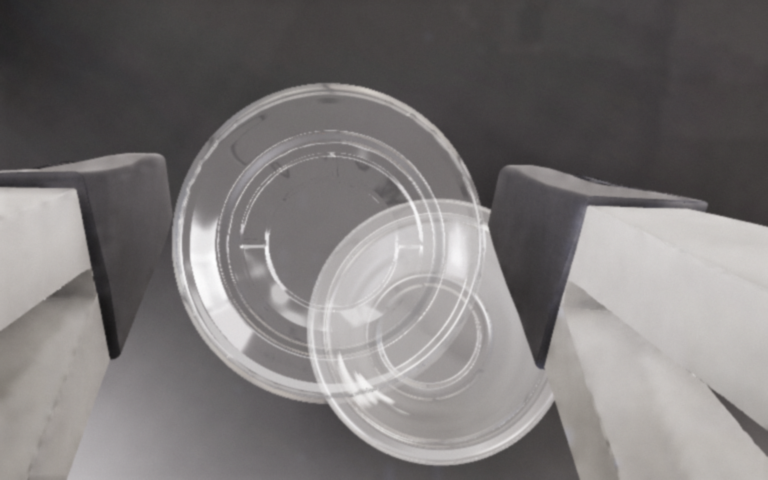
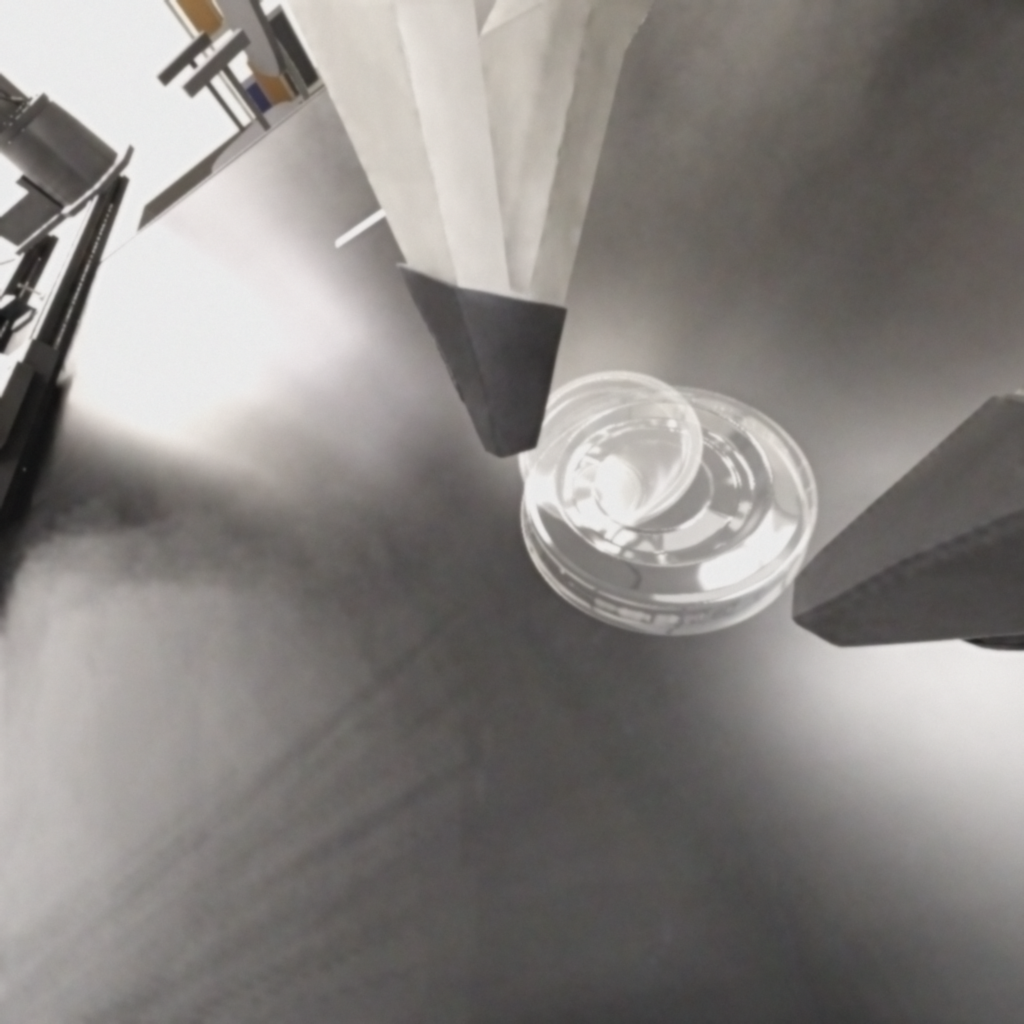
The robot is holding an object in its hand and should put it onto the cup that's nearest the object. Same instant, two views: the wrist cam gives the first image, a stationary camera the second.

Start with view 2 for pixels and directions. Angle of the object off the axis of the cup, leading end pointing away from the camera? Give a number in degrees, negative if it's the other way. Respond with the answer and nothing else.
-10.8
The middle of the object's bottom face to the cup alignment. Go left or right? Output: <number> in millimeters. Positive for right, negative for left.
-9.7
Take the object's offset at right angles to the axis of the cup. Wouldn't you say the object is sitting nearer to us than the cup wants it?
Yes
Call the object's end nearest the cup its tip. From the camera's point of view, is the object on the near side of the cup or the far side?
The near side.
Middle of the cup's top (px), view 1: x=439, y=327
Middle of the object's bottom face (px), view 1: x=331, y=243
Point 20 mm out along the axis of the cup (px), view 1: x=449, y=321
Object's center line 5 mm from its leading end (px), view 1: x=331, y=243
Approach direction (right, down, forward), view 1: [0.01, 0.16, 0.99]
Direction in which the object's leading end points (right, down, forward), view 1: [-0.08, 0.00, 1.00]
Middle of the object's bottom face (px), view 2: x=646, y=497
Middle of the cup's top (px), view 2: x=602, y=442
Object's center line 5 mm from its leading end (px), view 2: x=649, y=482
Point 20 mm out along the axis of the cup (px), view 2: x=600, y=388
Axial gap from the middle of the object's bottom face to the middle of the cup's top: 12.2 mm
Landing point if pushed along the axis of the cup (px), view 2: x=640, y=516
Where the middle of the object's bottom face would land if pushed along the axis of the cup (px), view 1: x=337, y=254
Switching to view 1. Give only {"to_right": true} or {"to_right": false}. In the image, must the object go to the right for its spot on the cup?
{"to_right": true}
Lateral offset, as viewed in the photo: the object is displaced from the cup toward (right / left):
Left
